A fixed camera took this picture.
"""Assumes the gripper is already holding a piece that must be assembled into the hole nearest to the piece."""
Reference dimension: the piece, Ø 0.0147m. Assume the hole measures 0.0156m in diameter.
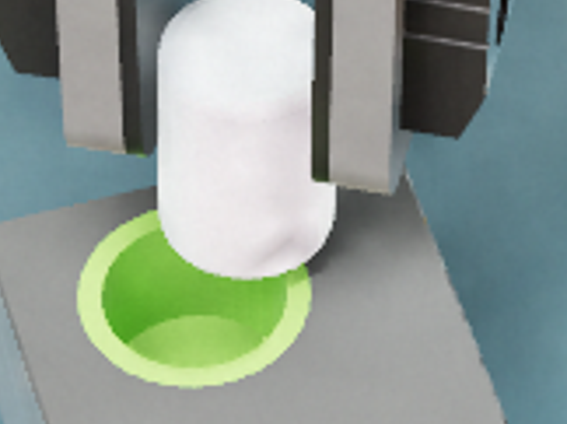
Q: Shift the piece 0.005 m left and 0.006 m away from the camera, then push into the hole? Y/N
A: No. That move goes the wrong way. Tilt the piece's rear end 4° towards the camera, pivoting on its leading end. Shift the piece 0.005 m left and 0.006 m towards the camera. Then push it straight in.

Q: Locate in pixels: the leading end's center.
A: [246, 221]

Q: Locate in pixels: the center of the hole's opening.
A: [194, 294]

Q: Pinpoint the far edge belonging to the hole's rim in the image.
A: [191, 222]

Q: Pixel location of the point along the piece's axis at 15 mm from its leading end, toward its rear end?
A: [247, 97]

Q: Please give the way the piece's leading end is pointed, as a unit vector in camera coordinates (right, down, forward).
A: [-0.02, 0.68, 0.73]

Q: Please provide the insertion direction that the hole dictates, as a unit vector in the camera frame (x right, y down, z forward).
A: [0.01, 0.63, 0.78]

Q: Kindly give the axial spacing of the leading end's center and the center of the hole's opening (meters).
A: 0.002

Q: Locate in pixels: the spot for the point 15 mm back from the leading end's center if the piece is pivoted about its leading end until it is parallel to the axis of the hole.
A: [241, 106]

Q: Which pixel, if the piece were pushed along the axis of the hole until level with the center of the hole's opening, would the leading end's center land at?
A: [247, 236]

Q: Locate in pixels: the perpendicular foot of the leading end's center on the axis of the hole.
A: [193, 279]
